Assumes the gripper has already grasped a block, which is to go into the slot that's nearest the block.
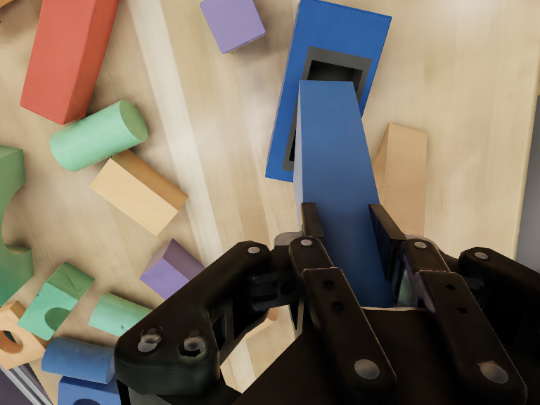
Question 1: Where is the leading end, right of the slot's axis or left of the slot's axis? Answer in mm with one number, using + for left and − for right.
4.5

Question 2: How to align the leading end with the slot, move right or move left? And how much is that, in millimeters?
Right, 4.5 mm

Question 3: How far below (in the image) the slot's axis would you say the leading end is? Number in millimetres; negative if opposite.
8.3

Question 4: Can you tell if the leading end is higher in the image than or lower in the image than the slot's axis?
Lower

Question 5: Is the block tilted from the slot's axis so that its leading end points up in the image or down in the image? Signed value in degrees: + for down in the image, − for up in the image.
1

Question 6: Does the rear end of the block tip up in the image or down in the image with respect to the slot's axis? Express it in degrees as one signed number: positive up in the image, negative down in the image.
1

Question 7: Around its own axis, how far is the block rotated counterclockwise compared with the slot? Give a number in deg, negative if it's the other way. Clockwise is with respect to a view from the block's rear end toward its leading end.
9

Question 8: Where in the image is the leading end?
(321, 135)

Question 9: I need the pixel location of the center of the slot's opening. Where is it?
(323, 117)

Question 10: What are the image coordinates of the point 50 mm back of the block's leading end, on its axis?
(330, 153)

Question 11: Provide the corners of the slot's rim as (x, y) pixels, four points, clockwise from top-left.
(311, 59), (363, 70), (334, 169), (288, 160)

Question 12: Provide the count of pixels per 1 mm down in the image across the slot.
1.3

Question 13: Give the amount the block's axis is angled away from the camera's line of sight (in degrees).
14°

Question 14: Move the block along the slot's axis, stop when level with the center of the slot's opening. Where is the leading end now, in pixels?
(317, 128)

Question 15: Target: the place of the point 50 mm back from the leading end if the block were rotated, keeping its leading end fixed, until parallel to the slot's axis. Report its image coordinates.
(330, 155)
